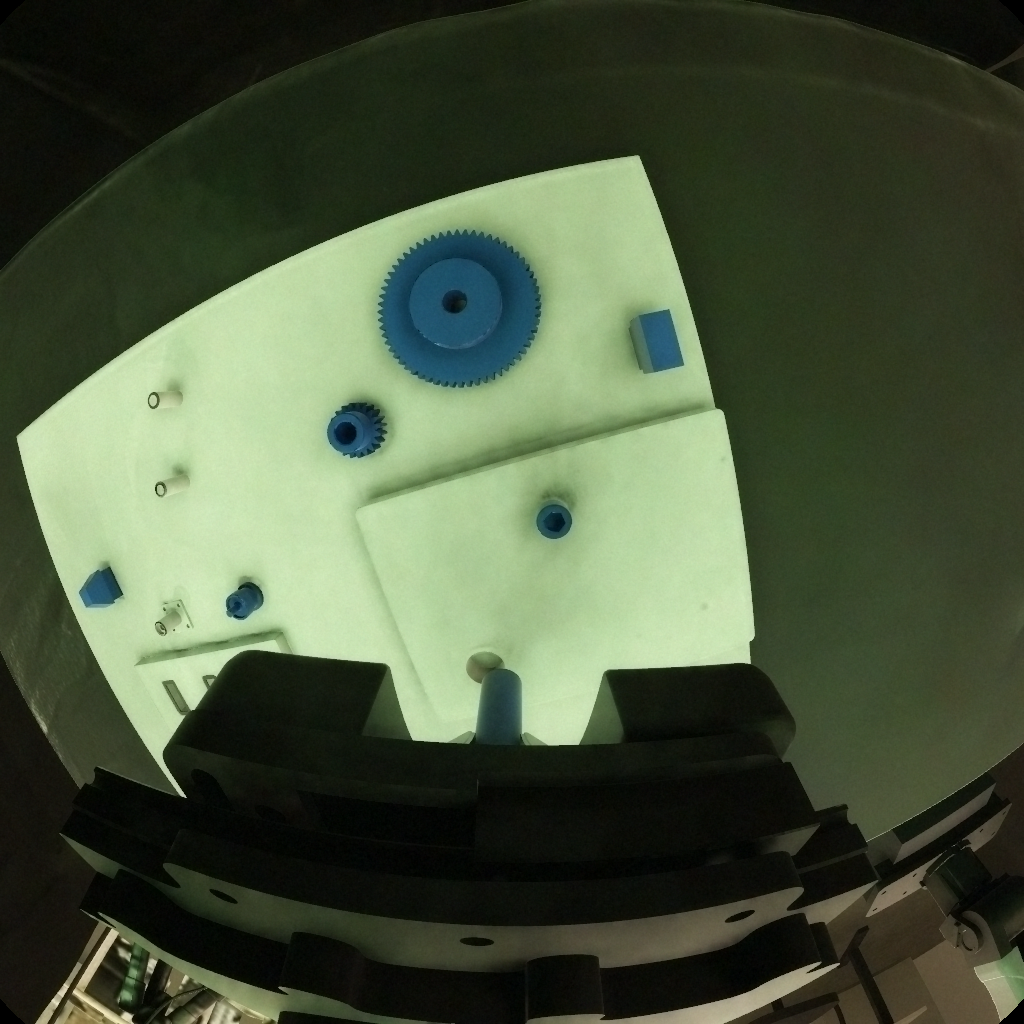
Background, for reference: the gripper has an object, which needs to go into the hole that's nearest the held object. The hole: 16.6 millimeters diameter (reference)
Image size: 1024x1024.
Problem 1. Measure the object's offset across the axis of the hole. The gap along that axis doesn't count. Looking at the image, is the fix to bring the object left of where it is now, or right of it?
The fix is to bring it left.
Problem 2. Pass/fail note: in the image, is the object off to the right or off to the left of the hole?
Off to the right
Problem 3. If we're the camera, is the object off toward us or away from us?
toward us
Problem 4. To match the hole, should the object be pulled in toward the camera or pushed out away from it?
Pushed out
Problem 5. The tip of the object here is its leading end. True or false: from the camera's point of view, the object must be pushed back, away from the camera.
True
